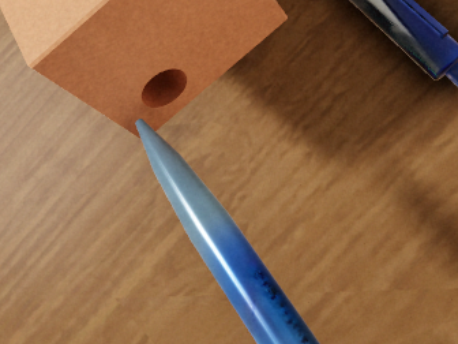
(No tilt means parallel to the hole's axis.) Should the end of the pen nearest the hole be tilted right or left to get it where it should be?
right

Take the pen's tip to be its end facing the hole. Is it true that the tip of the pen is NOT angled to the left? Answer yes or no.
no

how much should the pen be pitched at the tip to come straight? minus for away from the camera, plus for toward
-8.4°

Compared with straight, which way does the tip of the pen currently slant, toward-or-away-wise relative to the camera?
Toward the camera

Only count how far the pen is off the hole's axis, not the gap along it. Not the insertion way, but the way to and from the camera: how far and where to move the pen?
1.8 mm closer to the camera

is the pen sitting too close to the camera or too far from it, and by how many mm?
too far from the camera, 1.8 mm

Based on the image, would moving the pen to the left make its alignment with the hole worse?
Yes
